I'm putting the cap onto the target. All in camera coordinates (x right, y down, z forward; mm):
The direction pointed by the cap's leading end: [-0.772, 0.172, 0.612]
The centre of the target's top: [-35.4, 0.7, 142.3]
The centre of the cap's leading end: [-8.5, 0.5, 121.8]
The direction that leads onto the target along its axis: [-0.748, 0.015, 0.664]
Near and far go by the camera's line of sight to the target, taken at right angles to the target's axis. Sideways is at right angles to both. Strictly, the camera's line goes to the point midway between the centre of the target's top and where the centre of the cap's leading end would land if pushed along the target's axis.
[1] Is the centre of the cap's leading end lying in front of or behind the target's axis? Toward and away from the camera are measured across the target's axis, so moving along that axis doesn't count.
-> behind
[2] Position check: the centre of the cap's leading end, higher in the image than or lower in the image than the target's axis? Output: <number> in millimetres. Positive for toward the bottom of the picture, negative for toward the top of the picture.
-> 0.4
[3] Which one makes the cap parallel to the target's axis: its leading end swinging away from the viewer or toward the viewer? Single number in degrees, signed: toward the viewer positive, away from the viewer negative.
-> -3
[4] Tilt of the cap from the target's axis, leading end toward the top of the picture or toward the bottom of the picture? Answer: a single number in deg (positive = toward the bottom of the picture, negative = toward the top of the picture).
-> 9
